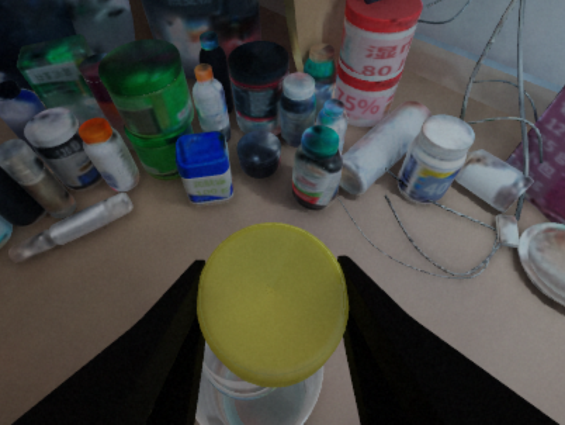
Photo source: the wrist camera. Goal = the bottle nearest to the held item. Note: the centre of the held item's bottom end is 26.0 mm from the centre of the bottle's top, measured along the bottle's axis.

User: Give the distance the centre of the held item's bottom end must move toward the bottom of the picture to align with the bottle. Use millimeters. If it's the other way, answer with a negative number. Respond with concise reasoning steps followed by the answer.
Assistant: Bottom at (272,306), bottle at (241,323)
Gap along the axis ≈ 26.0 mm
Pushed straight on, it lands at (274,328)
Its miss has a component of 5.9 px toward the bottom of the picture
Scale that way ≈ 2.93 px/mm
Offset = 5.9 / 2.93 = 2.0 mm
So: -2.0

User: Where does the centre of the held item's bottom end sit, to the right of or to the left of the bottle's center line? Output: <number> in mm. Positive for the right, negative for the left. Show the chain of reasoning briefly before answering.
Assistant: Bottom at (272,306), bottle at (241,323)
Gap along the axis ≈ 26.0 mm
Pushed straight on, it lands at (274,328)
Its miss has a component of 33.4 px to the right
Scale that way ≈ 2.69 px/mm
Offset = 33.4 / 2.69 = 12.4 mm
So: 12.4
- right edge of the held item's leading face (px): (340,305)
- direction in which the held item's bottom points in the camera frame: [0.04, 0.61, 0.79]
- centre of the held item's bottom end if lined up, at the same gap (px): (233,300)
